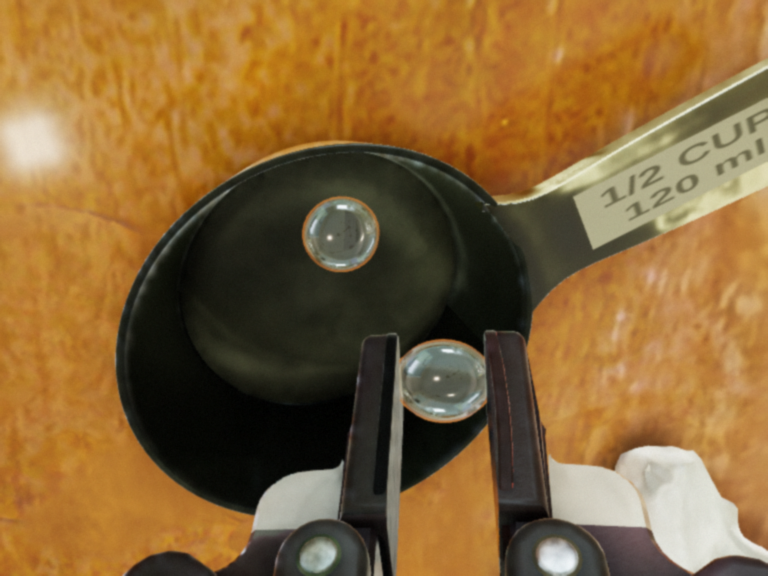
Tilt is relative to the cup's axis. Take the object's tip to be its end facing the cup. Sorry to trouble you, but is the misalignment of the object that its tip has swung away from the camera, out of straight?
No

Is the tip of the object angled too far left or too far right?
Too far right

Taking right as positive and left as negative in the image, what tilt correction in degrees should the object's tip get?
-15.1°

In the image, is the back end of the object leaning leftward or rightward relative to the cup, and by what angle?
Leftward, 15.1°

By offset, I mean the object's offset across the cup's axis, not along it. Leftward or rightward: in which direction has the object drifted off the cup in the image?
Rightward

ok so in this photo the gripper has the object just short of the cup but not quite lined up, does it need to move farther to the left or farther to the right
farther to the left
